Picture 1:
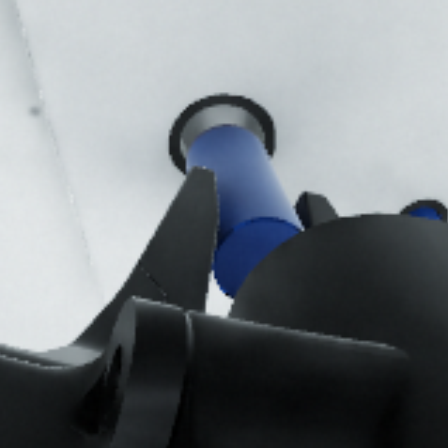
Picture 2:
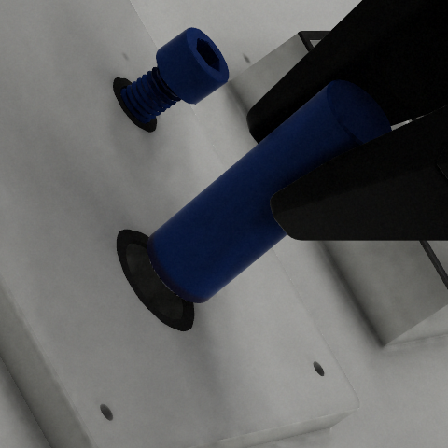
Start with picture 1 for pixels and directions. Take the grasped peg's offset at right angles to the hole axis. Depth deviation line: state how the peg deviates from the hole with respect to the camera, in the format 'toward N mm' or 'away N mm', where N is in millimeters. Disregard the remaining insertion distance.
away 2.3 mm
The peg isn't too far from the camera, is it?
Yes, it is.
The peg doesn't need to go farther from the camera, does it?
No, it doesn't.
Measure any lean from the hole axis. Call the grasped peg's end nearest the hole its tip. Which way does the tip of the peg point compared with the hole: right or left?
Left
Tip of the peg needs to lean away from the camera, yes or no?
No
